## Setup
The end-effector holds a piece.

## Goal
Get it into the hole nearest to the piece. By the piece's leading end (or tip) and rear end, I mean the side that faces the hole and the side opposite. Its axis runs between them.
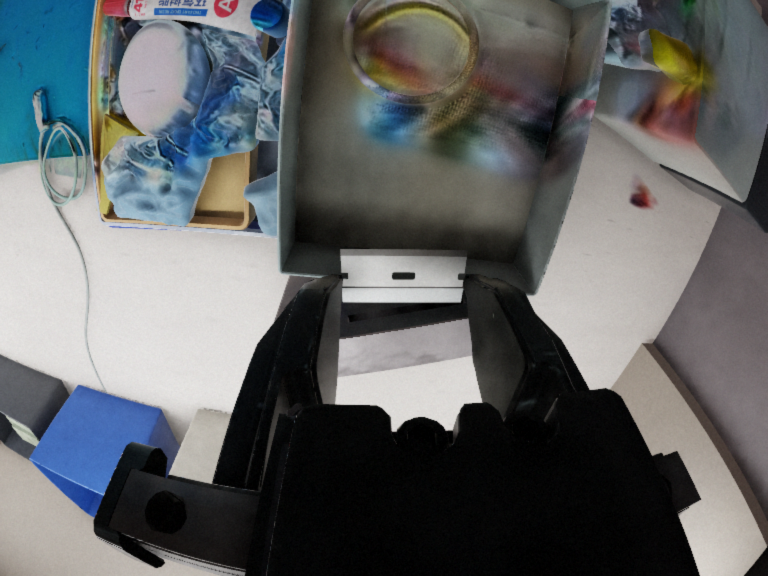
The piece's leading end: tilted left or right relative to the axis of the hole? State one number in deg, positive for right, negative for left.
-9
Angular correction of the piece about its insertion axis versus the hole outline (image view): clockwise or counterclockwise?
counterclockwise
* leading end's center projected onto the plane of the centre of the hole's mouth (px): (404, 319)
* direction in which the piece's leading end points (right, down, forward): [-0.01, 0.84, 0.55]
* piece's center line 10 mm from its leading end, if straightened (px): (398, 276)
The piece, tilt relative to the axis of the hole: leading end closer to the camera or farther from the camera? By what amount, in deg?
1 degree farther
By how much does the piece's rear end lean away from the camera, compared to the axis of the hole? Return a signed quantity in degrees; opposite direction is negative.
-1
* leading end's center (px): (402, 302)
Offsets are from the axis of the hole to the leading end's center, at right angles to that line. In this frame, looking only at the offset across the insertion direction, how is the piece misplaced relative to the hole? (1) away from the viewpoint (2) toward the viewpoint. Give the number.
2
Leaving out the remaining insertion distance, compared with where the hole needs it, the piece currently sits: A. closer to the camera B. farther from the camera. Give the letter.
A
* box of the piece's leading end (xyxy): [342, 301, 460, 303]
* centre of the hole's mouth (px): (406, 309)
